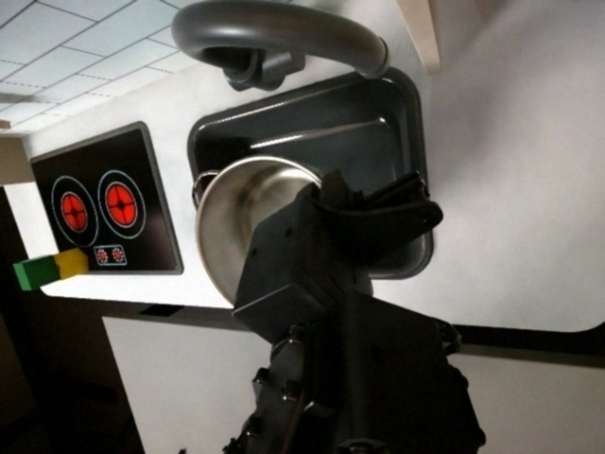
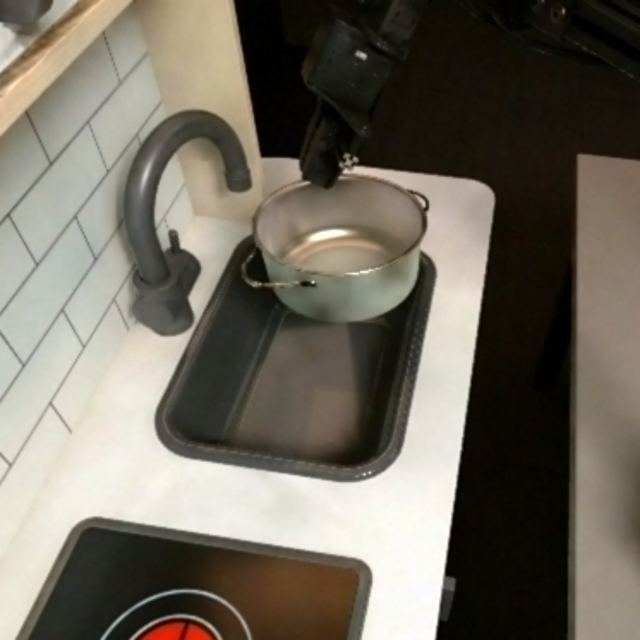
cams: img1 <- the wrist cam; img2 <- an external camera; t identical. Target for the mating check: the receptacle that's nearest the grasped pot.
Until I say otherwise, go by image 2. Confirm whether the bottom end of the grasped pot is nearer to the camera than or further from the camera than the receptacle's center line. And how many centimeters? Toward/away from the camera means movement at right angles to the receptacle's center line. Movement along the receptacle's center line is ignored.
1.25 cm further
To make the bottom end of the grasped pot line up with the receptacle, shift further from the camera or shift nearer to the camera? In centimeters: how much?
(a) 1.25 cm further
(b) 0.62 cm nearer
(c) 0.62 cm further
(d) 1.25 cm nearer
d
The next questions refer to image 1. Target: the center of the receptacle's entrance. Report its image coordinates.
(291, 192)
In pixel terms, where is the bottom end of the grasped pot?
(296, 228)
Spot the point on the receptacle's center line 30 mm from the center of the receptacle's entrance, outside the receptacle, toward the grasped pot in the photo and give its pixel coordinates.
(275, 198)
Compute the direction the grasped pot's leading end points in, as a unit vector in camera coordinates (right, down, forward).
[0.37, -0.21, 0.90]
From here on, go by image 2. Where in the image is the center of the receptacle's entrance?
(308, 333)
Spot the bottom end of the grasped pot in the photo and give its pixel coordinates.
(344, 279)
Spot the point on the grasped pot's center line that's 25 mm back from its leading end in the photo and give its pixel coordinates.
(342, 252)
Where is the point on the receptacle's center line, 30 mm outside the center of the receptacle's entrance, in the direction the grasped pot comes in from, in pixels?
(304, 306)
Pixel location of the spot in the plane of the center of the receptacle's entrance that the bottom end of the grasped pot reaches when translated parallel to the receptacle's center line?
(347, 318)
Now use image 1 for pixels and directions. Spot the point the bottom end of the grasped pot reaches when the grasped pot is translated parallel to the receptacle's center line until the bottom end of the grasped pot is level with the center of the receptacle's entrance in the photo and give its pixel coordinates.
(316, 217)
